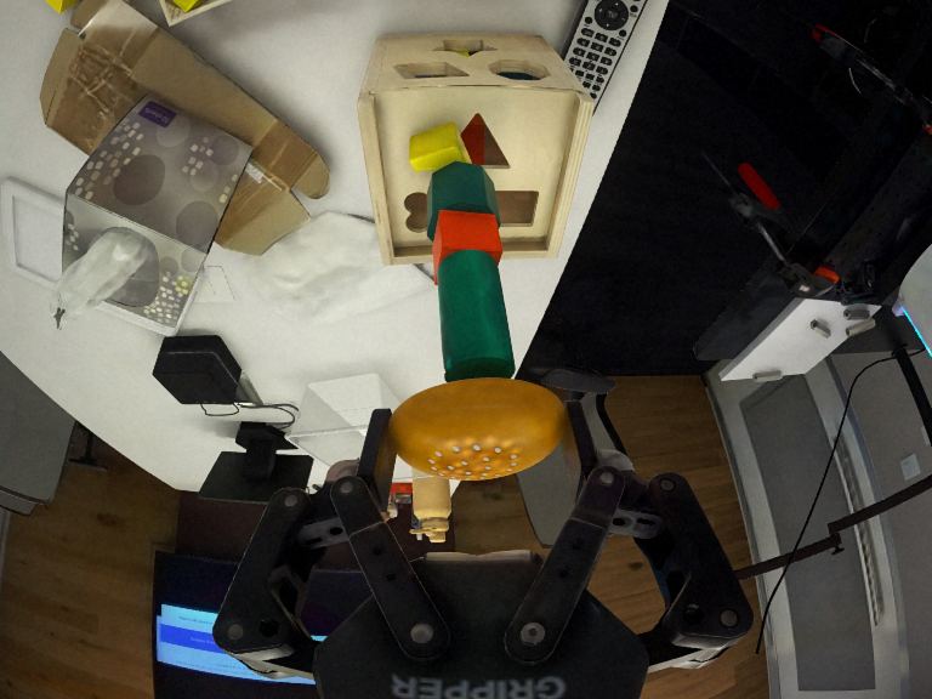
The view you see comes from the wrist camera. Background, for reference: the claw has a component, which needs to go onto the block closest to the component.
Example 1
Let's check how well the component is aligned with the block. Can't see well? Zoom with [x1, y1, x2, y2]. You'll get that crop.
[330, 310, 570, 550]
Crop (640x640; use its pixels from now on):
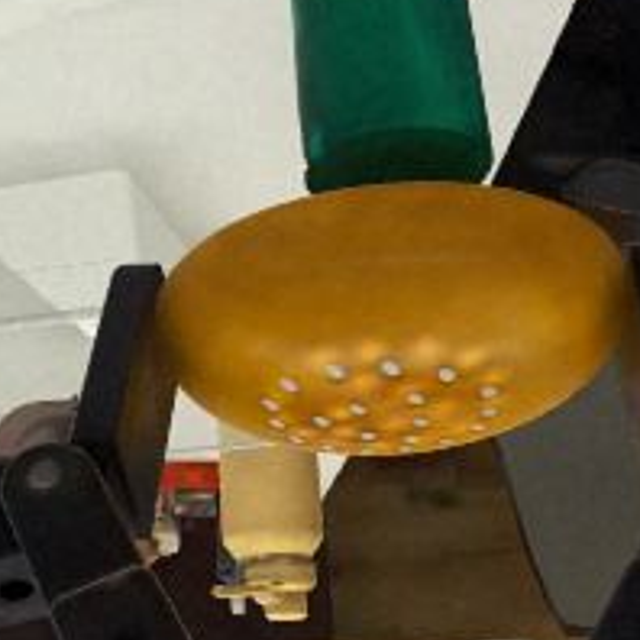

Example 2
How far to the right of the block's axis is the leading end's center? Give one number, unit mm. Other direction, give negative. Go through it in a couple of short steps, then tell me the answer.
Leading end at (390, 303), block at (400, 176)
Gap along the axis ≈ 20.2 mm
Pushed straight on, it lands at (378, 187)
Its miss has a component of 22.3 px to the left
Scale that way ≈ 6.26 px/mm
Offset = 22.3 / 6.26 = 3.6 mm
Answer: -3.6

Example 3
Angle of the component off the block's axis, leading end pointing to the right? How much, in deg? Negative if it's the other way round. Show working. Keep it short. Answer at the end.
Leading end at (390, 303)
10 mm back along its center line: (396, 363)
If it were straight, that would be at (397, 365)
The difference has a component of 0.3 px to the left
At about 6.72 px/mm, that's 0.3 / 6.72 = 0.0 mm
Its rear end leans asin(0.0 / 10) = 0° that way
Answer: 0

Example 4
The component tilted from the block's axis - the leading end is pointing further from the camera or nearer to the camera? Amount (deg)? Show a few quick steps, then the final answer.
If it were straight, the component would be seen about 68° from end-on
It's seen about 63° from end-on
Its rear end leans 68 - 63 = 5° nearer to the camera, so its leading end points further from the camera
Answer: Further, 5°

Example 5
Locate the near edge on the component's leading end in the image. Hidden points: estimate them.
(374, 177)

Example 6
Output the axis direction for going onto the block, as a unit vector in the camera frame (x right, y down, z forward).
[-0.09, -0.85, 0.53]

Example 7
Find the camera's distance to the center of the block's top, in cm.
18.0 cm

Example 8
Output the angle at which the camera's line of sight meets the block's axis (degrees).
62°
